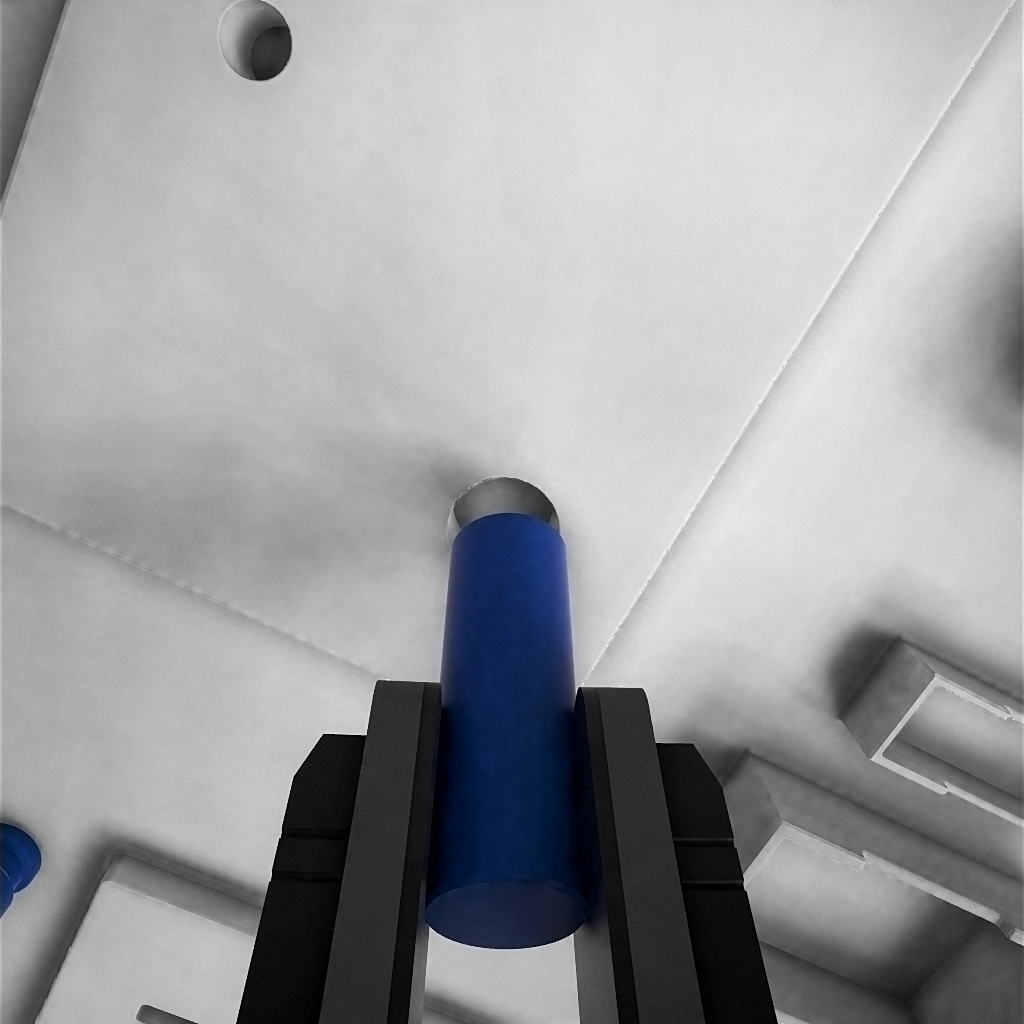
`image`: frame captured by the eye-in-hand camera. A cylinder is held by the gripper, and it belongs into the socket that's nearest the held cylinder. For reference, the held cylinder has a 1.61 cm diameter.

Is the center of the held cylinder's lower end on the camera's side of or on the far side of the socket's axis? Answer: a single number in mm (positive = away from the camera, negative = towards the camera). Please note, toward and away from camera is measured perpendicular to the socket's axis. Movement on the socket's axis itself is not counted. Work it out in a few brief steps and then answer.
Leading end at x=508, y=553, socket at x=503, y=531
Gap along the axis ≈ 10.9 mm
Pushed straight in, it lands at x=508, y=527
Its miss has a component of 3.7 px towards the camera
Scale that way ≈ 6.22 px/mm
Offset = 3.7 / 6.22 = 0.6 mm
=> -0.6

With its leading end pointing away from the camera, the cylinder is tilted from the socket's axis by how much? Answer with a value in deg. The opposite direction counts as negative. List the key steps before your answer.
Leading end at x=508, y=553
30 mm back along its center line: x=506, y=741
If it were straight, that would be at x=511, y=657
The difference has a component of 96.1 px away from the camera
At about 8.09 px/mm, that's 96.1 / 8.09 = 11.9 mm
Its rear end leans asin(11.9 / 30) = 23° that way, so its leading end points towards the camera
=> -23

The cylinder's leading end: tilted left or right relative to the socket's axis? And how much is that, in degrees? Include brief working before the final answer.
Leading end at x=508, y=553
30 mm back along its center line: x=506, y=741
If it were straight, that would be at x=511, y=657
The difference has a component of 5.8 px left
At about 9.22 px/mm, that's 5.8 / 9.22 = 0.6 mm
Its rear end leans asin(0.6 / 30) = 1° that way, so its leading end points right
=> Right, 1°
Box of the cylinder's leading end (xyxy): [451, 510, 566, 592]
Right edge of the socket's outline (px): x=559, y=530
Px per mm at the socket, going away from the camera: 6.2
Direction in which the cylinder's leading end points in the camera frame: [0.01, -0.67, 0.75]
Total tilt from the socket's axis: 23°
